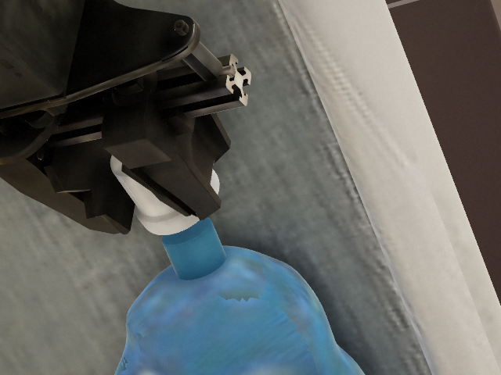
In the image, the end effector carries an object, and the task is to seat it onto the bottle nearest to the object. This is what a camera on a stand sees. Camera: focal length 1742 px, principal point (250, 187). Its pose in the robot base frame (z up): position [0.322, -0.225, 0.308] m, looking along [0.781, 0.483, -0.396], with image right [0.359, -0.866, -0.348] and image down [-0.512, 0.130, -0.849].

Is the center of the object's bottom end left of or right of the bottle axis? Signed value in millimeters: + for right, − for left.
2.0
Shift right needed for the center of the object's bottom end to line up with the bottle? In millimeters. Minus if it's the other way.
-2.0
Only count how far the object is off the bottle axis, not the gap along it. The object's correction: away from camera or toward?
Toward the camera.
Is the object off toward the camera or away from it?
away
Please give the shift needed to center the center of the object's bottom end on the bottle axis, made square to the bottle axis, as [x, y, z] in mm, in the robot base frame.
[-2.5, 0.7, 0.0]
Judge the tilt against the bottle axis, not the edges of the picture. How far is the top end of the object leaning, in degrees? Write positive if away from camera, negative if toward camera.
-14°
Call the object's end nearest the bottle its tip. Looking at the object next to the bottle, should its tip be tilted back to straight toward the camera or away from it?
Its tip should be tilted back toward the camera.
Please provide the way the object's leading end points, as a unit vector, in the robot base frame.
[0.32, -0.03, -0.95]
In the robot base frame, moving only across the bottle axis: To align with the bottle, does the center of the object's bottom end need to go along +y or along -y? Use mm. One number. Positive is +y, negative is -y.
0.7
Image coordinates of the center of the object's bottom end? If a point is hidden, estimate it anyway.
(181, 201)
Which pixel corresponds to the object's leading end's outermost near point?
(194, 225)
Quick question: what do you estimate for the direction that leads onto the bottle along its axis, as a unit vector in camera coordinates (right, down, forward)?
[0.35, 0.85, 0.40]
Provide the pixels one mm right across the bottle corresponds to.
3.5
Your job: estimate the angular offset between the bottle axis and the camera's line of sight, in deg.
66 degrees
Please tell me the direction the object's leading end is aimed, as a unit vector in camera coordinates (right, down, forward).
[0.47, 0.64, 0.61]
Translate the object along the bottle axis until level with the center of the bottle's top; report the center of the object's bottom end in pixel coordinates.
(191, 224)
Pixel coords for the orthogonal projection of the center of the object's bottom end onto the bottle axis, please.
(175, 206)
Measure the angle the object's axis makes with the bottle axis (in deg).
19 degrees
